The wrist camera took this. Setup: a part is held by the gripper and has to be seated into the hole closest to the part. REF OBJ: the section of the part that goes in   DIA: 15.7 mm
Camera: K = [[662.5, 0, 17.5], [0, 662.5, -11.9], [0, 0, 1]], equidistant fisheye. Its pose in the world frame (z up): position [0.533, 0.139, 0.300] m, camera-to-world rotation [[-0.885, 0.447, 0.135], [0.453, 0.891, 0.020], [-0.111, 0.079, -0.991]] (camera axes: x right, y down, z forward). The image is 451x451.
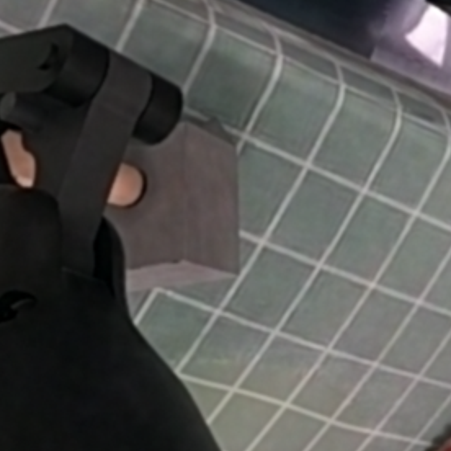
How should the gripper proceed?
Tilt the part's rear end 3.3° up in the image, pivoting on its leading end. Shift the part 2 mm away from the camera. Then push it straight in.
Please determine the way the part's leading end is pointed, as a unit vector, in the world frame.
[-0.43, 0.70, -0.56]
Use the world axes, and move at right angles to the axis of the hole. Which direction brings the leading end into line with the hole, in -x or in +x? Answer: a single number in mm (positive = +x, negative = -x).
+1
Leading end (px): (130, 187)
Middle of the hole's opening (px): (131, 187)
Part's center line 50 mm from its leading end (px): (35, 157)
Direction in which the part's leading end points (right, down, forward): [0.76, 0.39, 0.52]
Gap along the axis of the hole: 2 mm
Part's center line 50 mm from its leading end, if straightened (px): (36, 149)
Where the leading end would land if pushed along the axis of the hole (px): (134, 188)
